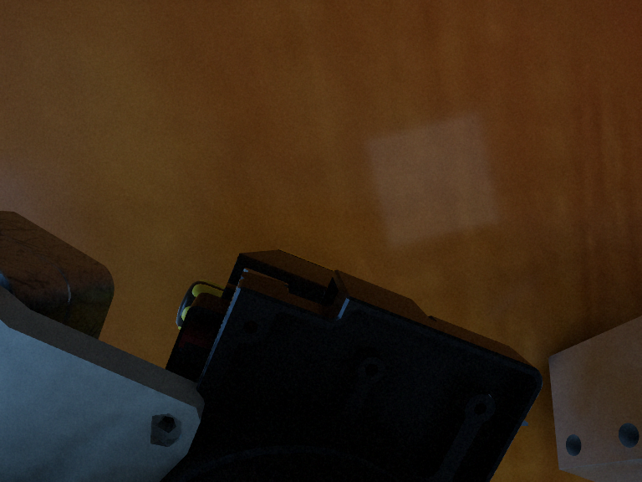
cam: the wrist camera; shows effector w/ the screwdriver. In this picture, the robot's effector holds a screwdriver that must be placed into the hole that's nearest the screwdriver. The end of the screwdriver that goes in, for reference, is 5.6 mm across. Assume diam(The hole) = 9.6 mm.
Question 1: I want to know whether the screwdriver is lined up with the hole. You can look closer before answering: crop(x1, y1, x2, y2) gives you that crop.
crop(510, 372, 620, 482)
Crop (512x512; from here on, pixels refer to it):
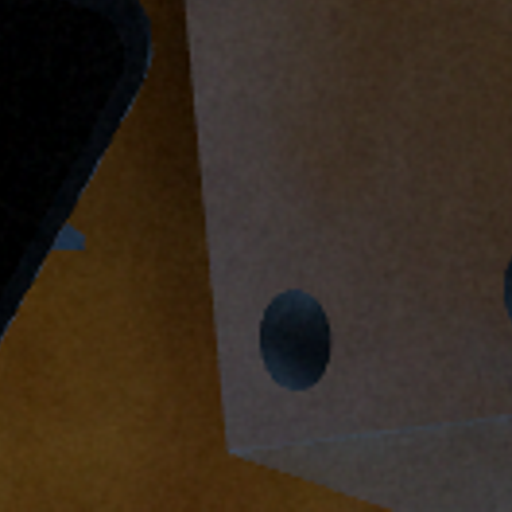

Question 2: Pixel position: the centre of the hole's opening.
(294, 339)

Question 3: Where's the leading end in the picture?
(80, 244)

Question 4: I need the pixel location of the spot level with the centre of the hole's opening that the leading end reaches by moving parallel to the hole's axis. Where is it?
(309, 325)

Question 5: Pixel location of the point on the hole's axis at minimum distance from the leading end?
(67, 258)

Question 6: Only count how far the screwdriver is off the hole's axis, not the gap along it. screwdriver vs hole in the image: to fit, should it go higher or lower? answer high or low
low

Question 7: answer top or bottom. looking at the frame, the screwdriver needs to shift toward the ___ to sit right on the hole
bottom

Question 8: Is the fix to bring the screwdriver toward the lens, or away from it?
Away from the lens, 1.7 mm.

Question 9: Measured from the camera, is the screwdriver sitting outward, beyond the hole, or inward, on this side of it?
Inward

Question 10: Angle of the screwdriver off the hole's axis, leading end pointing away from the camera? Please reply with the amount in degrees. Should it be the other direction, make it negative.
6

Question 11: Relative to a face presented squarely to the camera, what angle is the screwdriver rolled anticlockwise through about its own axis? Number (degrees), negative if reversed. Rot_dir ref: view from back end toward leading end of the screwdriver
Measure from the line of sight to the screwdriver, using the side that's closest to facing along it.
22
